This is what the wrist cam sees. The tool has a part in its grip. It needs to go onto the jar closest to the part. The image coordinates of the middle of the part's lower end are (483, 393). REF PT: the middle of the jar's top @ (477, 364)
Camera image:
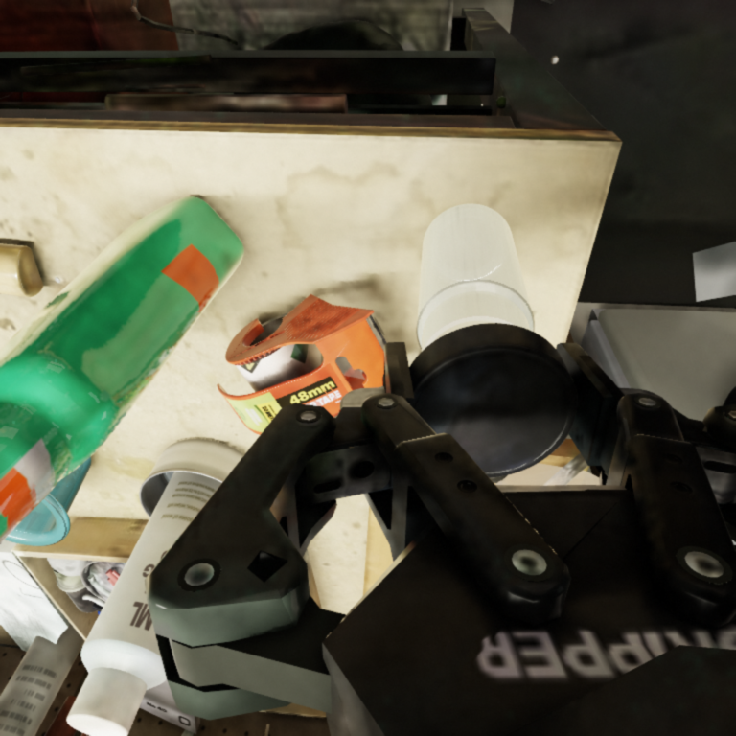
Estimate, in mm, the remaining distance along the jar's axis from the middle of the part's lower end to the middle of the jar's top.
28.0 mm
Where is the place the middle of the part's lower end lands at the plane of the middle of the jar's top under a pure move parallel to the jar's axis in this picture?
(478, 342)
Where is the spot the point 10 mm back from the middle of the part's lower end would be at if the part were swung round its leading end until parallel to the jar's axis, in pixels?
(485, 415)
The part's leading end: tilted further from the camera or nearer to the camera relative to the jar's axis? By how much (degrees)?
Further, 2 degrees
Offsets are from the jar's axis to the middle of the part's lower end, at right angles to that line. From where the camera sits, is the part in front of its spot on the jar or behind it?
in front
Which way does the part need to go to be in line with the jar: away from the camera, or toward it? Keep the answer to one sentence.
It needs to go away from the camera.
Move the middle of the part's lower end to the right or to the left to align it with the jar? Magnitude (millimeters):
Left, 1.0 mm
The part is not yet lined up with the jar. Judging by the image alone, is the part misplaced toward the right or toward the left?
Toward the right
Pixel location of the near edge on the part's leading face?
(476, 323)
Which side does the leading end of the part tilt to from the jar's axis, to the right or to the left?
Left
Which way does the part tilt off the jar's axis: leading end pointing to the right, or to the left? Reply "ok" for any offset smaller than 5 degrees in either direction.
Left
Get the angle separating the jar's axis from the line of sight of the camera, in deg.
37 degrees
